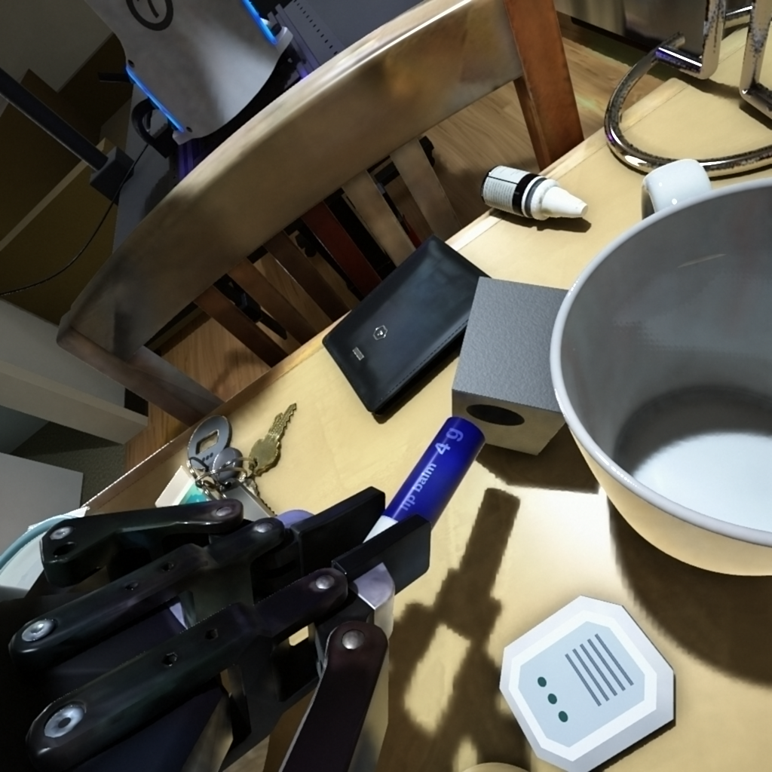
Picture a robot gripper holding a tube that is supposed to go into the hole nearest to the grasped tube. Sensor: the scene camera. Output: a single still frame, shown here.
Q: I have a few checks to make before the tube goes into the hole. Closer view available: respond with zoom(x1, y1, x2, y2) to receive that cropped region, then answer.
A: zoom(390, 330, 590, 530)
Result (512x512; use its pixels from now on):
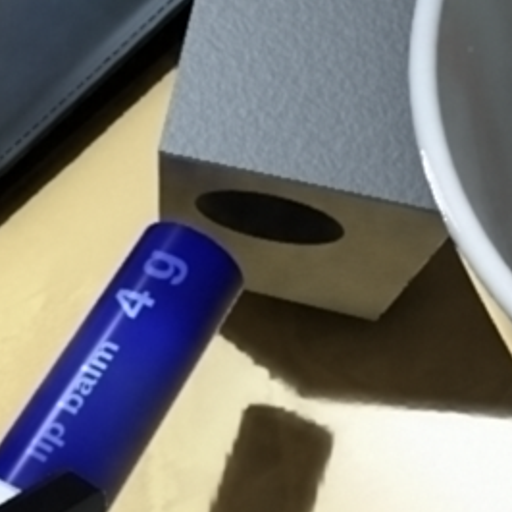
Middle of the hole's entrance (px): [268, 218]
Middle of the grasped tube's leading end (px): [193, 258]
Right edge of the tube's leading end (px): [244, 284]
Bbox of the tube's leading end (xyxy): [144, 219, 244, 296]
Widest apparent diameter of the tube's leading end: 114 px
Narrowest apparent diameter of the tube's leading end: 56 px
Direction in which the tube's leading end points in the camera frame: [0.56, -0.68, 0.48]
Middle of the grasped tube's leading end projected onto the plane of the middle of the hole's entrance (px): [205, 207]

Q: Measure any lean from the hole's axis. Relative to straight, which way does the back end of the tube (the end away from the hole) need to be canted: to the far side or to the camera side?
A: Far side

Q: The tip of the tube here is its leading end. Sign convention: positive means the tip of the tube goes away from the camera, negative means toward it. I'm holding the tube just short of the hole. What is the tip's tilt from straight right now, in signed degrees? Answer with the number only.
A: 16.8

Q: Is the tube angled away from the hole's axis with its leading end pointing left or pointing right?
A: Right
